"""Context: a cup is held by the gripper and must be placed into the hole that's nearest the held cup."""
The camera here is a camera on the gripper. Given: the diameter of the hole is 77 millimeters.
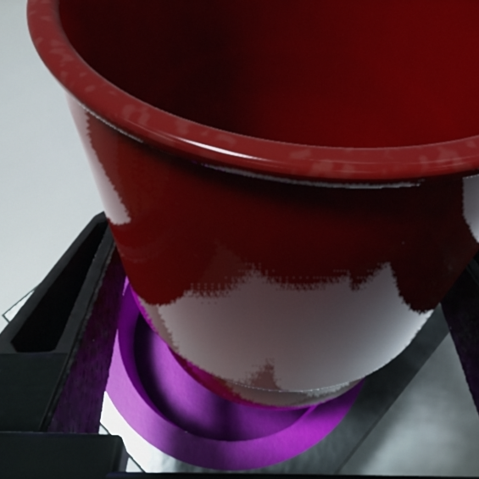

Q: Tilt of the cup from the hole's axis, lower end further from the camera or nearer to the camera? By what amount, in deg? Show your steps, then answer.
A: If it were straight, the cup would be seen about 19° from end-on
It's seen about 32° from end-on
Its top leans 32 - 19 = 13° further from the camera, so its lower end points nearer to the camera
So: nearer, 13°
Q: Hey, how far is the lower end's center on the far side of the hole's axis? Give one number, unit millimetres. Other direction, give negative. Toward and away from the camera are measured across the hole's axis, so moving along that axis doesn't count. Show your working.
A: Lower end at [272, 299], hole at [233, 318]
Gap along the axis ≈ 17.1 mm
Pushed straight in, it lands at [269, 315]
Its miss has a component of 7.4 px further from the camera
Scale that way ≈ 2.87 px/mm
Offset = 7.4 / 2.87 = 2.6 mm
So: 2.6
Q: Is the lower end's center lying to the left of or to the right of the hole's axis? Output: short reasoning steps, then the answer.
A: Lower end at [272, 299], hole at [233, 318]
Gap along the axis ≈ 17.1 mm
Pushed straight in, it lands at [269, 315]
Its miss has a component of 35.2 px to the right
Scale that way ≈ 2.98 px/mm
Offset = 35.2 / 2.98 = 11.8 mm
So: right
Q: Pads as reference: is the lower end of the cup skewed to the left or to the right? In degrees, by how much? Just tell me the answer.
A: left, 1°
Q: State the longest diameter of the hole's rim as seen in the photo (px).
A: 231 px
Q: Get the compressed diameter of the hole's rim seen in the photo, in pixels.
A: 223 px
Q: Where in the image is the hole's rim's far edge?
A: [245, 217]
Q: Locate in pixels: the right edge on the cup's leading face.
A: [387, 310]
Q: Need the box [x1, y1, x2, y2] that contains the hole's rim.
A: [117, 217, 347, 441]
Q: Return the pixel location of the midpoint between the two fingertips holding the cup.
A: [279, 218]
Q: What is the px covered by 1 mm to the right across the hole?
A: 3.0
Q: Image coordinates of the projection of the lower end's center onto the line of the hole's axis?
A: [232, 303]
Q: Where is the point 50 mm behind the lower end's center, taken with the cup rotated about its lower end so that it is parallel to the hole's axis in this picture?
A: [291, 220]
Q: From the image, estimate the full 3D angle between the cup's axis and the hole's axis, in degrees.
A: 14°
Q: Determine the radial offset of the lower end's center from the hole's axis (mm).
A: 12.1 mm
